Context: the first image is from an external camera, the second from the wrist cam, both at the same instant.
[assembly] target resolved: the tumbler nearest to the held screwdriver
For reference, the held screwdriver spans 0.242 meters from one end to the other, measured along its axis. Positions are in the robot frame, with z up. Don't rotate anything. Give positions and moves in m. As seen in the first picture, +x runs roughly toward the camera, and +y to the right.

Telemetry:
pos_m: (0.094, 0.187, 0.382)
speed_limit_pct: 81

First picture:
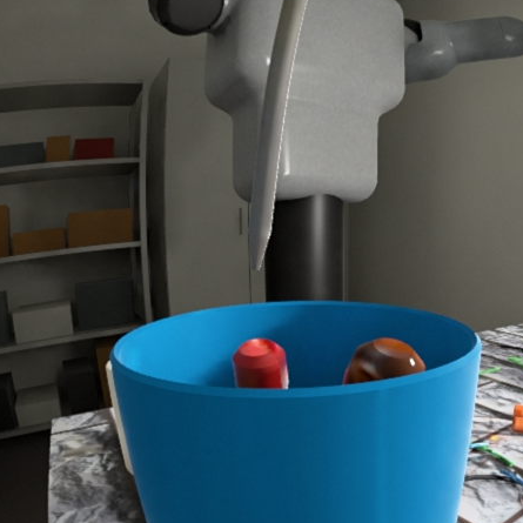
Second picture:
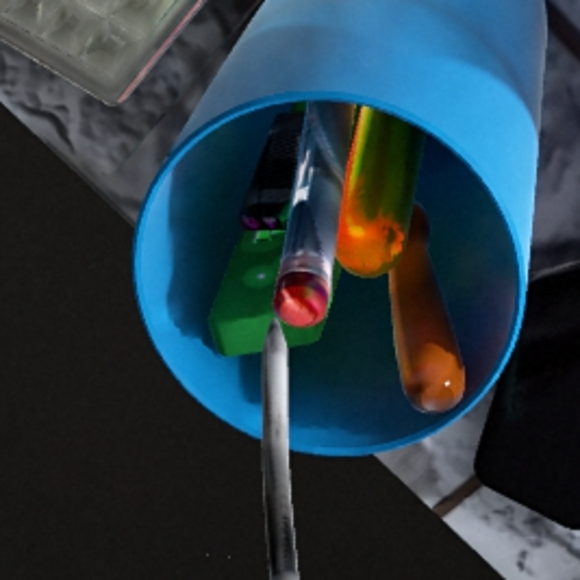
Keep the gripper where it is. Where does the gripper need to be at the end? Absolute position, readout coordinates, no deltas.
(0.094, 0.187, 0.382)
